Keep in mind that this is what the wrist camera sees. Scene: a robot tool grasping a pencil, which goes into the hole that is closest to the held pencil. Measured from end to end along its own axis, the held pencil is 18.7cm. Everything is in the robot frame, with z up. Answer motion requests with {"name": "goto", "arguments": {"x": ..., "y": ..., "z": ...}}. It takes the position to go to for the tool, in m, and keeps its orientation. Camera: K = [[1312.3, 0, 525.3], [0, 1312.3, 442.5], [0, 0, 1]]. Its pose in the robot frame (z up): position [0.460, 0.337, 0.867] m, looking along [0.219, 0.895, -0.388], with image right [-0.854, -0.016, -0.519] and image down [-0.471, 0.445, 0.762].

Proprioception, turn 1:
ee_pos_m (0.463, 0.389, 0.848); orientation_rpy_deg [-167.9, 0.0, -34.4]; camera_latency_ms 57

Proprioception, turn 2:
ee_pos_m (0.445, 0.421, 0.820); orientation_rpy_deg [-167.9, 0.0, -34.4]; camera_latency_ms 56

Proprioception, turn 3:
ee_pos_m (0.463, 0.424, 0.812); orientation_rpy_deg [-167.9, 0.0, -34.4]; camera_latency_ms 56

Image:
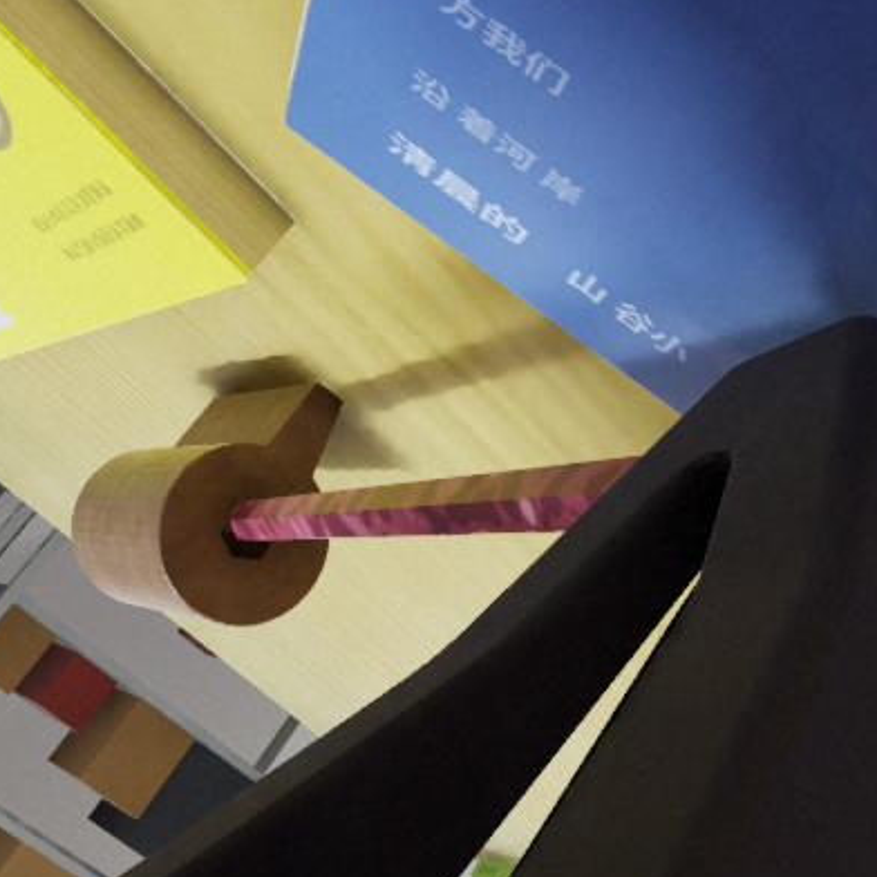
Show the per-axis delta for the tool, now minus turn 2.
(0.018, 0.003, -0.008)
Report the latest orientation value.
[-167.9, 0.0, -34.4]
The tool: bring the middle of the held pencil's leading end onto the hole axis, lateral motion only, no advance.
{"name": "goto", "arguments": {"x": 0.461, "y": 0.425, "z": 0.813}}
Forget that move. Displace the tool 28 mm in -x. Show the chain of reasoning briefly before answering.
Now at (0.463, 0.424, 0.812)
Move by (-0.028, 0.000, 0.000)
x: 0.463 - 0.028 = 0.435
y: 0.424 + 0.000 = 0.424
z: 0.812 + 0.000 = 0.812
Answer: {"name": "goto", "arguments": {"x": 0.435, "y": 0.424, "z": 0.812}}
